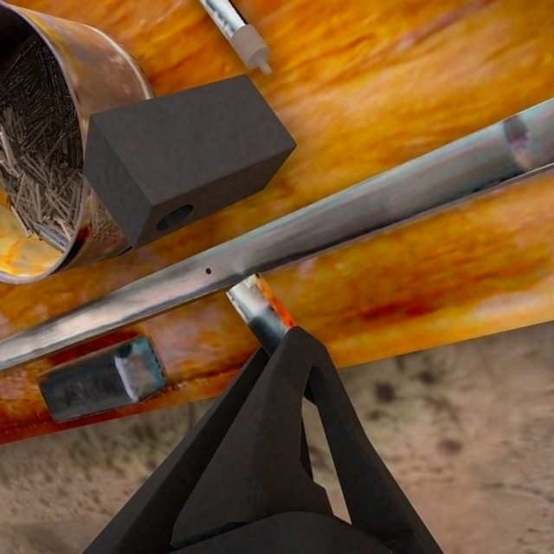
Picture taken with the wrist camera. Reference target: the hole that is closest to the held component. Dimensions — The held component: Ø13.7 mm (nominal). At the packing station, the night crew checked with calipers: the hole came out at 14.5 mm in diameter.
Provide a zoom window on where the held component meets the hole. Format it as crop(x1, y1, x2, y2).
crop(110, 160, 310, 360)
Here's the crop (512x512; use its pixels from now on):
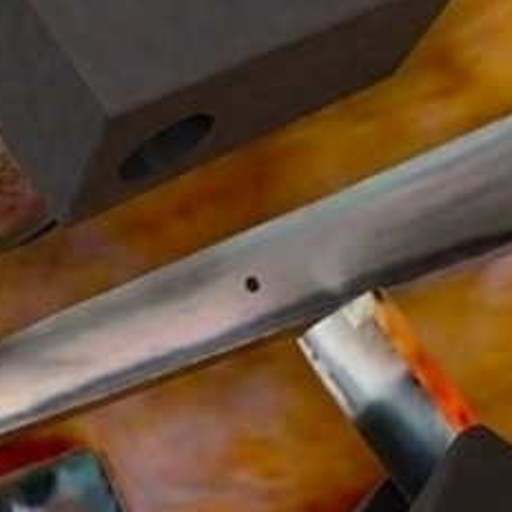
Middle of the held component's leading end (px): (338, 313)
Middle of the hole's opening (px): (166, 147)
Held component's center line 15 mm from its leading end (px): (404, 408)
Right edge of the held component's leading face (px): (381, 283)
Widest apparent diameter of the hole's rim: 112 px
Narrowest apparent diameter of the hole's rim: 34 px
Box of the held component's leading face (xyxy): [296, 283, 380, 342]
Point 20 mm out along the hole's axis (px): (254, 275)
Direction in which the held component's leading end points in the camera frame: [-0.57, -0.82, 0.08]
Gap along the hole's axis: 29.5 mm
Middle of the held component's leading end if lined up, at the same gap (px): (297, 337)
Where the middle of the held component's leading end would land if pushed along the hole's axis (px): (211, 130)
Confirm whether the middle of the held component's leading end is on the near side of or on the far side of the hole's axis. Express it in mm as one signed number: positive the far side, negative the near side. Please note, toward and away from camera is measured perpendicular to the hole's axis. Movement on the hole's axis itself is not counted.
4.5
